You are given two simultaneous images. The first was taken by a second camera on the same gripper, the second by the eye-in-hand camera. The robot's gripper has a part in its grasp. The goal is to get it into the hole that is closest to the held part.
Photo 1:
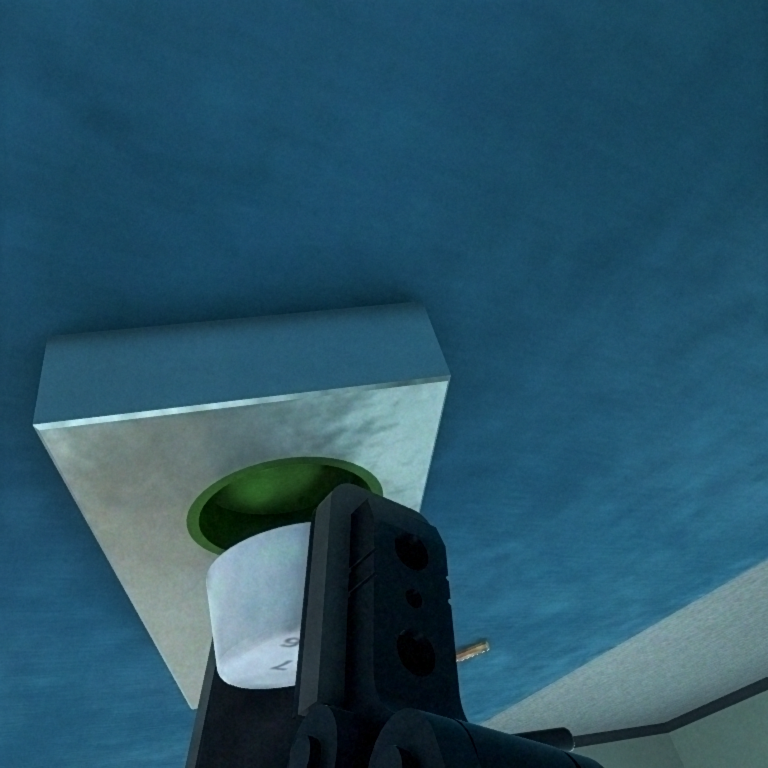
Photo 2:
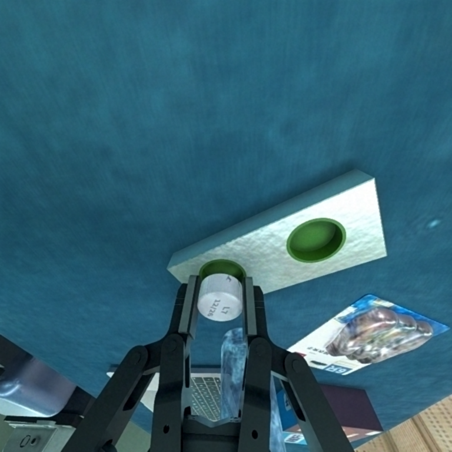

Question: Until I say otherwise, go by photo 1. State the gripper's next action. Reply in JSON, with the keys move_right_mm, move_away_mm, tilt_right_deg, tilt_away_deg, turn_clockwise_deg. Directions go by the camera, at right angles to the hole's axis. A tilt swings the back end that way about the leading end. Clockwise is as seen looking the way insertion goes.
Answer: {"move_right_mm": 0.4, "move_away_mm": 0.4, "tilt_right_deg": -2, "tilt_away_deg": -1, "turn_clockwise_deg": 0}
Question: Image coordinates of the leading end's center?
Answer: (293, 564)
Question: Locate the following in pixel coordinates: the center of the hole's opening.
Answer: (288, 514)
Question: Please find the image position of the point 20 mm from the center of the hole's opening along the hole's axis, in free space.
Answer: (301, 610)
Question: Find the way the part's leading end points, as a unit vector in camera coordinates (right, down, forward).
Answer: [-0.25, -0.75, 0.61]
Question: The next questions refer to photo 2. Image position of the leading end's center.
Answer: (221, 288)
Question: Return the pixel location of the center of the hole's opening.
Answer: (222, 276)
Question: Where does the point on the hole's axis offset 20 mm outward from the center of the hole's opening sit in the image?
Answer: (220, 298)
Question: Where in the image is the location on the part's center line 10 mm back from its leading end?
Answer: (220, 299)
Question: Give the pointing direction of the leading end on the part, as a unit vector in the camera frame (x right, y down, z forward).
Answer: [0.05, -0.50, 0.86]
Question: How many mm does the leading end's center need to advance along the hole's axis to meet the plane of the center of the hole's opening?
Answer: 11 mm
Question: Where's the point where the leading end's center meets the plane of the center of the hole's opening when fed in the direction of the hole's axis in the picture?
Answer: (222, 277)
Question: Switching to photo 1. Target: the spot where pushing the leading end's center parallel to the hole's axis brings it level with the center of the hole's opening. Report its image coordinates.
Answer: (286, 513)
